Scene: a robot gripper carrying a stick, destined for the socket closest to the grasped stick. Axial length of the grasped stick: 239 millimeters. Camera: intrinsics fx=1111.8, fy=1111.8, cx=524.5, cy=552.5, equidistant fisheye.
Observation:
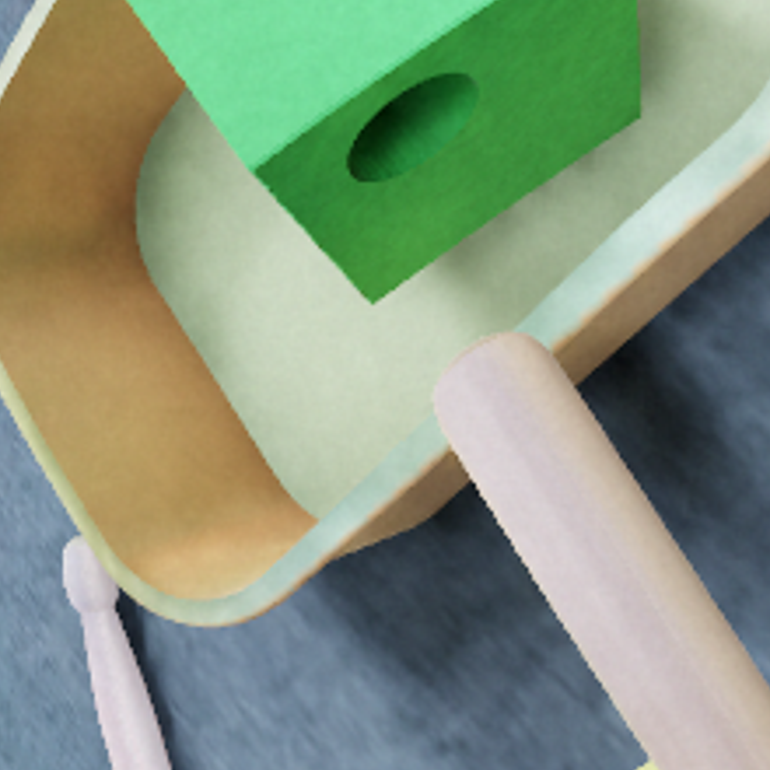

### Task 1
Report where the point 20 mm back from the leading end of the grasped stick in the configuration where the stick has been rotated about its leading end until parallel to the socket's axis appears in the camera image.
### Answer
[577, 498]

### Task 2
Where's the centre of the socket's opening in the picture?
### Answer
[414, 128]

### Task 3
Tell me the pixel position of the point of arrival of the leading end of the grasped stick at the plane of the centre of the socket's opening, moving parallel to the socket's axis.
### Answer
[317, 147]

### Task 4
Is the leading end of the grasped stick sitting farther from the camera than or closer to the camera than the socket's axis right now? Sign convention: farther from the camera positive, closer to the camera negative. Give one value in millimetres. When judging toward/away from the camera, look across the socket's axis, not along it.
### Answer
-11.9

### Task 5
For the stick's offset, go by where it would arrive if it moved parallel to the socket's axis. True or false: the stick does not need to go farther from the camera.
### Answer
False

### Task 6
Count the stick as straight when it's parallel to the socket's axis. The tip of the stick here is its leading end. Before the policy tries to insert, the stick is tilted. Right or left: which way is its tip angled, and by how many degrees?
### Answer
Right, 2 degrees

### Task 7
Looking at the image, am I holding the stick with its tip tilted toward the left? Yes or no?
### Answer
No

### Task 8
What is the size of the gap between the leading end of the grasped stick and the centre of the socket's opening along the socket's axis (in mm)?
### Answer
34.4

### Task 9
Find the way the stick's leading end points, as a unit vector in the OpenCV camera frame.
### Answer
[-0.54, -0.82, 0.17]

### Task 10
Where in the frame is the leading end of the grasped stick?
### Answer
[474, 358]
